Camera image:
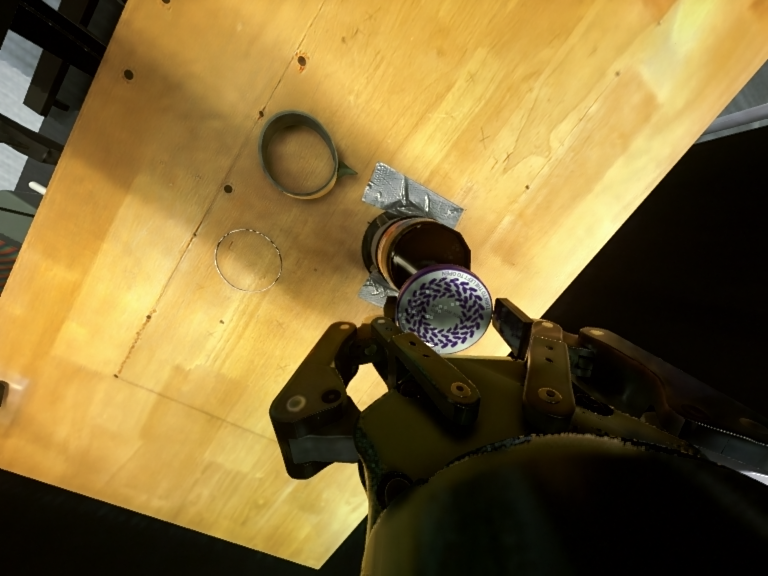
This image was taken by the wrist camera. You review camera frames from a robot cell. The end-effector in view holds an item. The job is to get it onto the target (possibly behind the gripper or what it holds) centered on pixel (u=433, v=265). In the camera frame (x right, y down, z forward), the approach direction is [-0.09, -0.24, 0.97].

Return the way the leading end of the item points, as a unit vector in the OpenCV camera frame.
[0.07, -0.31, 0.95]
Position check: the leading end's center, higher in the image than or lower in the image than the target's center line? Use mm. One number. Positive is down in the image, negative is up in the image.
+29.8
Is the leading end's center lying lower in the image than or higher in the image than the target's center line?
lower
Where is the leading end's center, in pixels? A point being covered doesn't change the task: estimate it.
(441, 309)
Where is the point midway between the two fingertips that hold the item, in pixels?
(441, 305)
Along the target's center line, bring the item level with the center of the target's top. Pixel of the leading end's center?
(435, 303)
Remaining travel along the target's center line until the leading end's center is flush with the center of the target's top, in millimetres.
13.9 mm
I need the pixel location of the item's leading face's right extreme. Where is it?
(489, 310)
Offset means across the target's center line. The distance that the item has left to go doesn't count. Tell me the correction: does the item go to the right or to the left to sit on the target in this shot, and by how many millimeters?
To the left, 3.7 millimeters
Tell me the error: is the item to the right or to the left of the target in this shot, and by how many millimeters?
To the right, 3.7 millimeters
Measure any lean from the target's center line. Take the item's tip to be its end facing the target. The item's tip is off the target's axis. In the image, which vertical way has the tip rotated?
Up
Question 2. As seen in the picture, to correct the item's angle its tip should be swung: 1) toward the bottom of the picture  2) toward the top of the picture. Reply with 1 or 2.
1
